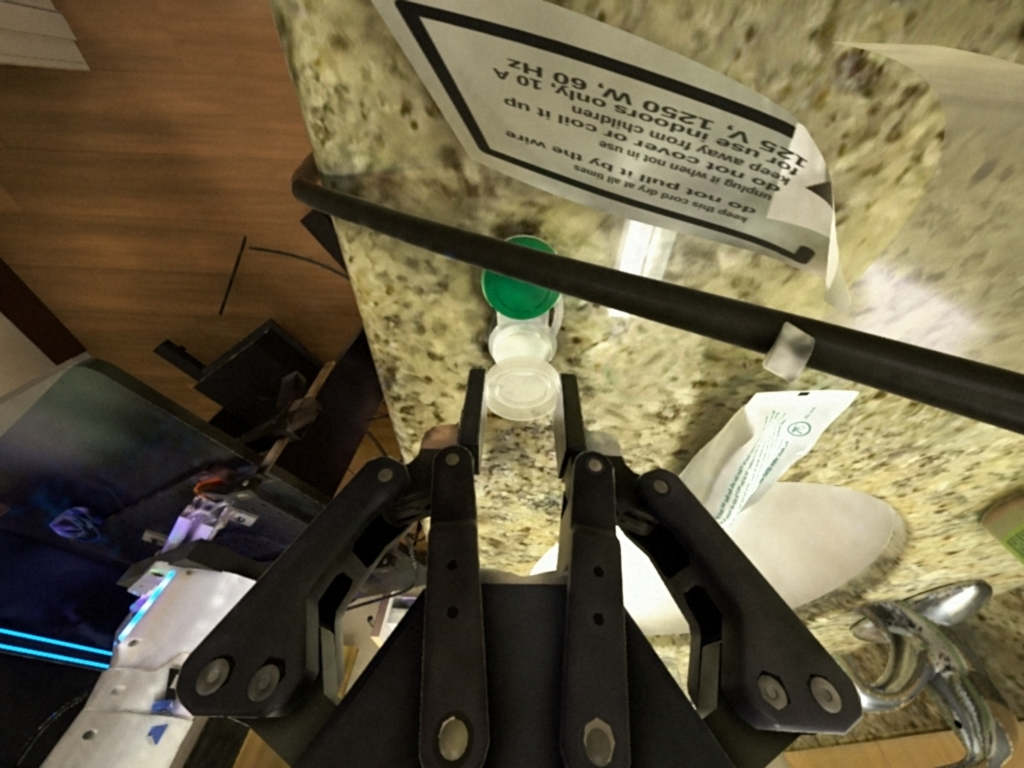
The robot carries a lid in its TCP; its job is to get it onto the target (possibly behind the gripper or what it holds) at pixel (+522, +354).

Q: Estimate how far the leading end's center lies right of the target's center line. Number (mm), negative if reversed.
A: 0.4

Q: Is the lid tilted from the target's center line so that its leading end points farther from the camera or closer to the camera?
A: closer

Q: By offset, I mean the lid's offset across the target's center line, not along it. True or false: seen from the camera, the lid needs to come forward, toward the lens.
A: True

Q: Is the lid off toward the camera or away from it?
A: away

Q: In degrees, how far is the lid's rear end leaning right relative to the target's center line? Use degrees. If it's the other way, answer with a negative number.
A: 0

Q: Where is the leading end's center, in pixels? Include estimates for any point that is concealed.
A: (522, 383)

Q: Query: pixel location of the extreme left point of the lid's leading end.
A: (484, 382)

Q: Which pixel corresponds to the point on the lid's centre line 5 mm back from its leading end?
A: (522, 392)

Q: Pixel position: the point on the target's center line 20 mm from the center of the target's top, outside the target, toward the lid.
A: (521, 381)

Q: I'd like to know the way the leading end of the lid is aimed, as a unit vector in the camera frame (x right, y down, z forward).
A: [0.04, -0.72, 0.70]

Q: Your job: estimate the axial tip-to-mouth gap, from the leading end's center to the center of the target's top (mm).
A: 19.3 mm

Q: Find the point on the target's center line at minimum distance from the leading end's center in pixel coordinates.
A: (521, 380)

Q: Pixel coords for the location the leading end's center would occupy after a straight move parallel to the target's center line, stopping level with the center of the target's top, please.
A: (522, 357)
